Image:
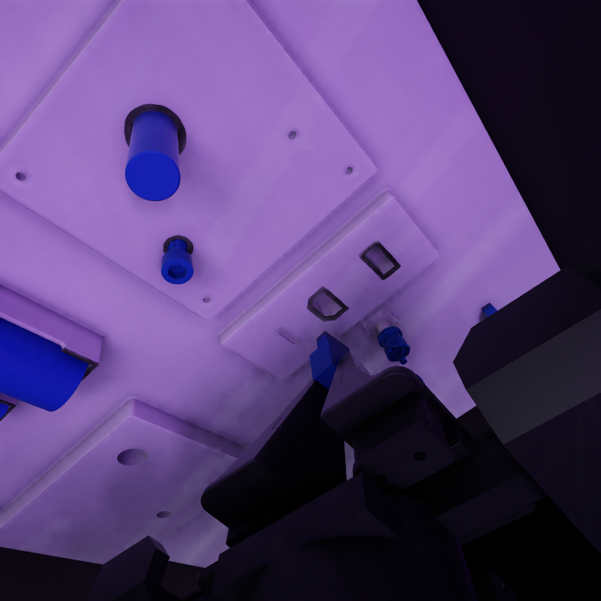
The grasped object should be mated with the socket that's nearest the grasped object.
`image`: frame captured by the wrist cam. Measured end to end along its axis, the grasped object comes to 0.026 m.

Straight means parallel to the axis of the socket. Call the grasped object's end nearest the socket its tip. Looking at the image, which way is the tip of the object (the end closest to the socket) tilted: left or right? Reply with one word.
right

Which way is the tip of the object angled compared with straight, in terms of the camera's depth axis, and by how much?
Away from the camera, 7°

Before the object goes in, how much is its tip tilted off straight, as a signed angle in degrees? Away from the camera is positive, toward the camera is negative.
+7°

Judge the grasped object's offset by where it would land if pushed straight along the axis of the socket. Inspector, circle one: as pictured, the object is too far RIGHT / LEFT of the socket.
Left

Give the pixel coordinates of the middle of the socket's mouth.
[326, 306]

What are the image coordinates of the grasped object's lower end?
[331, 344]

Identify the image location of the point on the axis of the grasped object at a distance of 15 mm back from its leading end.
[335, 365]

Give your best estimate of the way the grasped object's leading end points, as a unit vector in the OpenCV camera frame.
[-0.08, -0.56, 0.83]

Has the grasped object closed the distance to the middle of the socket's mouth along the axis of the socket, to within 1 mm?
no

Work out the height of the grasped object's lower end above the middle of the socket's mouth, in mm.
27.6 mm

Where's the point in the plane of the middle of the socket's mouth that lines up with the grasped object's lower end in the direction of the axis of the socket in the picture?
[316, 309]

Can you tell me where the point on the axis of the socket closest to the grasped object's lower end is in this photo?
[341, 341]

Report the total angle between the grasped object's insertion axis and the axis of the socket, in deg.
10 degrees
